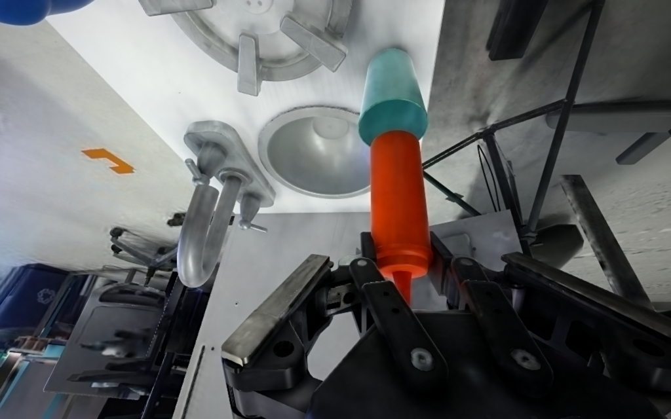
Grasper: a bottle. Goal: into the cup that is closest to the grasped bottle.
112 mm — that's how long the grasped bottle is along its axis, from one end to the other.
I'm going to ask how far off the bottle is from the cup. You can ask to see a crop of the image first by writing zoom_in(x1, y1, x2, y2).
zoom_in(200, 60, 510, 370)
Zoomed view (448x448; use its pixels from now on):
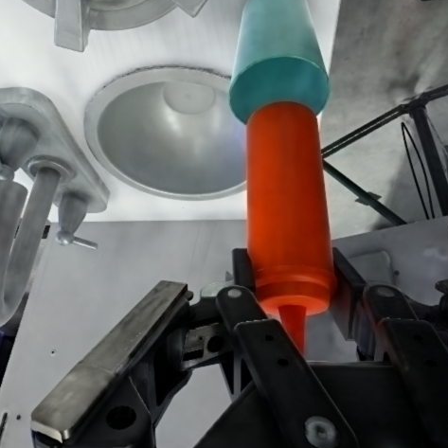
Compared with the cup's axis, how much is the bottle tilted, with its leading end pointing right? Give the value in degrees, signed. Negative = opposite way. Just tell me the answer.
-1
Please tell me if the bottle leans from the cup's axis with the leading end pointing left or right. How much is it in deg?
Left, 1 degree
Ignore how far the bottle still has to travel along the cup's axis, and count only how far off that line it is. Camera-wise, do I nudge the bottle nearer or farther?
nearer
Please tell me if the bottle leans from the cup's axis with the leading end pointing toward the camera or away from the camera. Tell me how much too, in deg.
0 degrees
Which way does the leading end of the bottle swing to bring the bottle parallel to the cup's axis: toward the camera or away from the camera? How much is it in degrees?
0 degrees
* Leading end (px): (281, 125)
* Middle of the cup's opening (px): (278, 98)
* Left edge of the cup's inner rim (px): (230, 103)
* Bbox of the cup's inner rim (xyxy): [230, 57, 327, 130]
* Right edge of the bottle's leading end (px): (317, 122)
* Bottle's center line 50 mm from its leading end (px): (286, 211)
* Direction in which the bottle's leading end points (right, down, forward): [0.06, -0.87, 0.49]
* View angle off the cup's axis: 43 degrees
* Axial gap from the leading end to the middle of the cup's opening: 7.7 mm
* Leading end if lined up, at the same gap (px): (278, 109)
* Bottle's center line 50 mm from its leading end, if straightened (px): (285, 211)
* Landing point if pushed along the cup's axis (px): (280, 114)
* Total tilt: 1 degree
